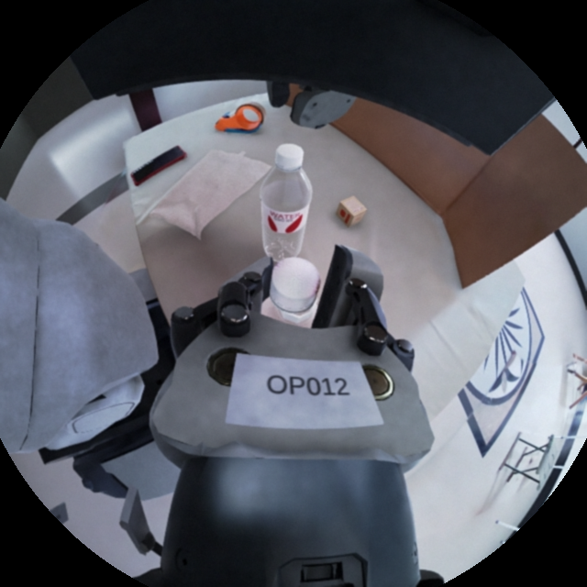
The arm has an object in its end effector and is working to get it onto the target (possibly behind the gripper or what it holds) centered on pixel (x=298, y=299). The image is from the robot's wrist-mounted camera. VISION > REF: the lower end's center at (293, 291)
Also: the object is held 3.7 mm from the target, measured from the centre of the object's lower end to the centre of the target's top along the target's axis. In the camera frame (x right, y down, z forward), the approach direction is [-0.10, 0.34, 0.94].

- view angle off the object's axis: 29°
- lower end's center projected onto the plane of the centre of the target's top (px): (292, 293)
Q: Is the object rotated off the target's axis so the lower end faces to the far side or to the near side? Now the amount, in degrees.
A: 8° to the near side
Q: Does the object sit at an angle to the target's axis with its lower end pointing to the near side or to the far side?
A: near side
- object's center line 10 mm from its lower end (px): (295, 284)
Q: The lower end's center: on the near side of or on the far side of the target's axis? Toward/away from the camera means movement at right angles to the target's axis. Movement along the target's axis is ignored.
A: far side
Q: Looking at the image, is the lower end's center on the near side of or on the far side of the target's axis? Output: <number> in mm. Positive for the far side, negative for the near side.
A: 2.6
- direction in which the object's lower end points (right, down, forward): [-0.13, 0.46, 0.88]
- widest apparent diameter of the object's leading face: 48 px
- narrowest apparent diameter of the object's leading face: 42 px
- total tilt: 8°
